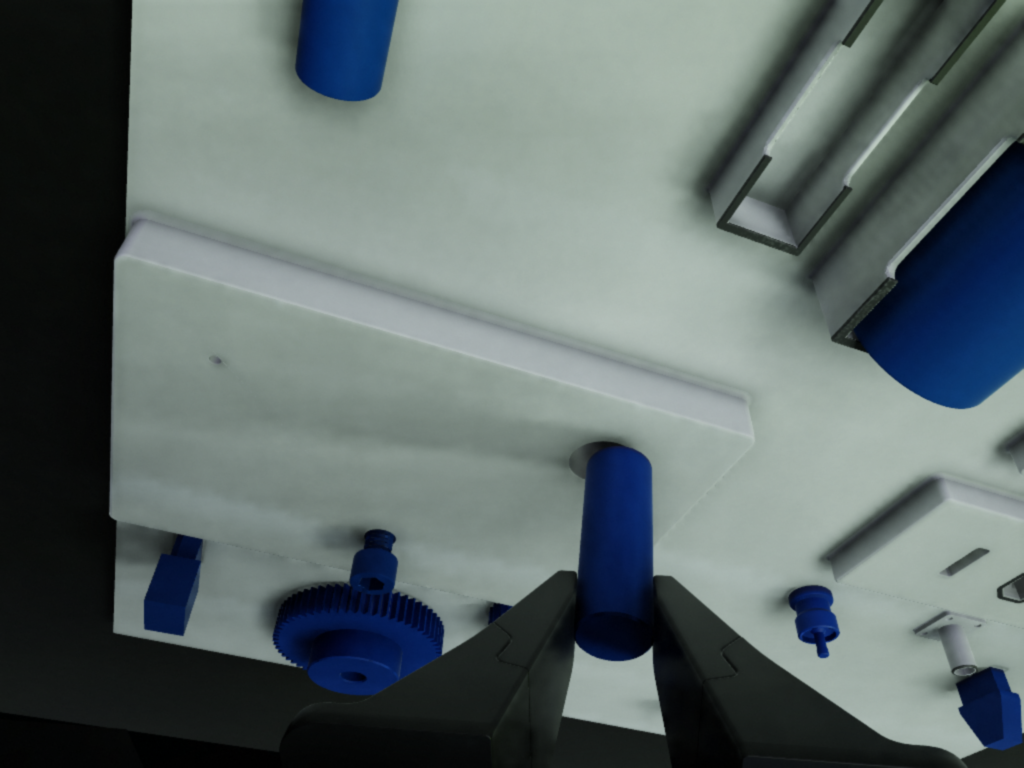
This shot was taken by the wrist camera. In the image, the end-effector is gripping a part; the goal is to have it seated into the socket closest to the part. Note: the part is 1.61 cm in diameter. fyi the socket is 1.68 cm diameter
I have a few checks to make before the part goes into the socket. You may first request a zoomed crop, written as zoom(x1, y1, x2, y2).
zoom(400, 320, 780, 700)
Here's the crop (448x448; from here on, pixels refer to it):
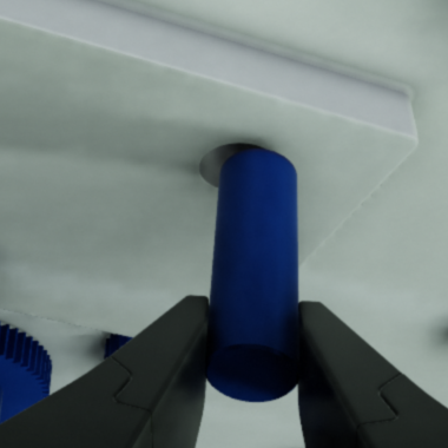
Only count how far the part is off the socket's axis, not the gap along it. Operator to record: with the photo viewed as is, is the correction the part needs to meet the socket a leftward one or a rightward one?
Leftward
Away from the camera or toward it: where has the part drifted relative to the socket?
Toward it
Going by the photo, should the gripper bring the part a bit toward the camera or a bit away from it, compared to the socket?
A bit away from the camera, 3.2 mm.
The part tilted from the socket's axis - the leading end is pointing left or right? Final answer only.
Right
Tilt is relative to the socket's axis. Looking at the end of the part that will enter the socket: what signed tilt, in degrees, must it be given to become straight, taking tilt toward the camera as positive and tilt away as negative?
10°
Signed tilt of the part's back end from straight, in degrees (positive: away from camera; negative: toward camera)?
-10°
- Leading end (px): [258, 175]
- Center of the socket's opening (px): [238, 168]
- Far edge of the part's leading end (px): [259, 203]
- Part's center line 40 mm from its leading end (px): [253, 331]
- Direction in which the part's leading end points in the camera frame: [0.13, -0.61, 0.78]
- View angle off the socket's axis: 53 degrees
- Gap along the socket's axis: 4.6 mm
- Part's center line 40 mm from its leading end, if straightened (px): [269, 353]
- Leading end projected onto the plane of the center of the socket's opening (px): [257, 158]
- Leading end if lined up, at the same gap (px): [239, 185]
